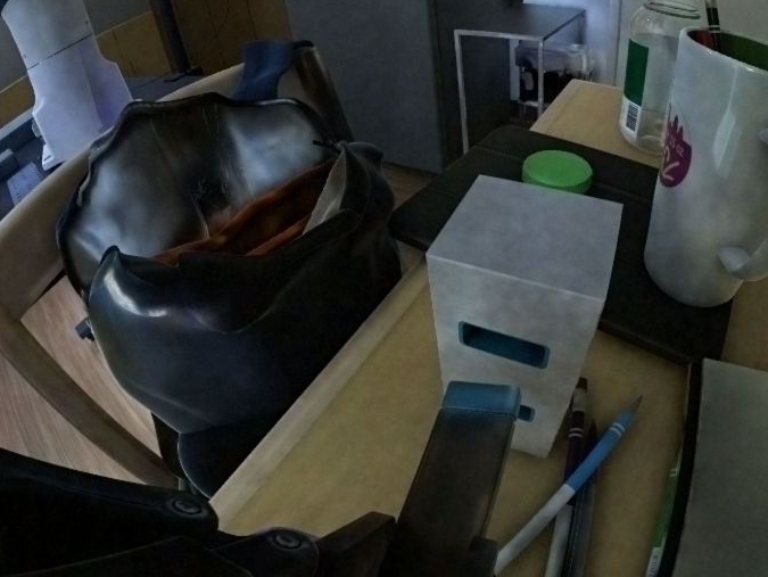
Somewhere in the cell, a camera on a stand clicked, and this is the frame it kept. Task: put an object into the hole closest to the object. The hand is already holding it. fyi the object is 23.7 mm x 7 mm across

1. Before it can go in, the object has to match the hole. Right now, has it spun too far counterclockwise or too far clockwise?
counterclockwise
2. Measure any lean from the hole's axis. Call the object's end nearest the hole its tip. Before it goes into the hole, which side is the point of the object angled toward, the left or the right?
It's angled toward the left.
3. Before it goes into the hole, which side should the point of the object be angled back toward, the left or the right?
It should be angled back toward the right.
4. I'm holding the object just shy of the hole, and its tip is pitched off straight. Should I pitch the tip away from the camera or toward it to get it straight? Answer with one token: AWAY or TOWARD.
TOWARD
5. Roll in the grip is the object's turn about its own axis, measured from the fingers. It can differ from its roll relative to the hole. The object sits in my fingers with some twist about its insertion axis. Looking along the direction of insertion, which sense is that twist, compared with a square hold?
Counterclockwise
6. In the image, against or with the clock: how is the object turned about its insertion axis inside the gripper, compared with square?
against the clock
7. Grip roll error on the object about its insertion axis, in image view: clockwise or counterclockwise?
counterclockwise
